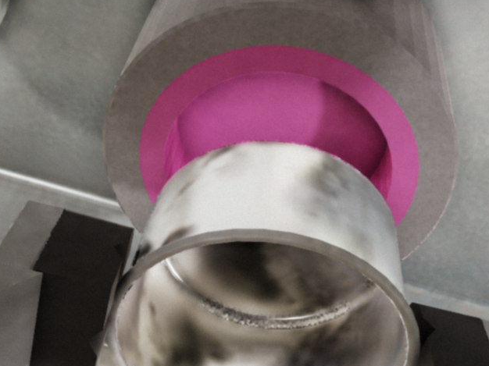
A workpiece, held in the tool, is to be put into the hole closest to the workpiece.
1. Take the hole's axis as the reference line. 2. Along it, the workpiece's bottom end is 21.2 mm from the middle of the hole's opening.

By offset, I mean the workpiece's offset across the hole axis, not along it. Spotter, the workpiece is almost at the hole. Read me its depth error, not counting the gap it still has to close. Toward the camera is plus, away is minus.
+3.3 mm
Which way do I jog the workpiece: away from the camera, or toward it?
away
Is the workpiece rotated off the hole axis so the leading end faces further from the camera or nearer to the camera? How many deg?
0.7° further
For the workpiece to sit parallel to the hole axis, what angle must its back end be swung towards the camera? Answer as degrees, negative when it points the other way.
-0.7
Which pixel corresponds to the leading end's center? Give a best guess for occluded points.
[272, 238]
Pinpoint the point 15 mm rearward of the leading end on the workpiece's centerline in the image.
[264, 305]
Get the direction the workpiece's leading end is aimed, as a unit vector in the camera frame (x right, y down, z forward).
[0.09, -0.68, 0.73]
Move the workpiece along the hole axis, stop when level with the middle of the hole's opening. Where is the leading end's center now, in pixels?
[281, 160]
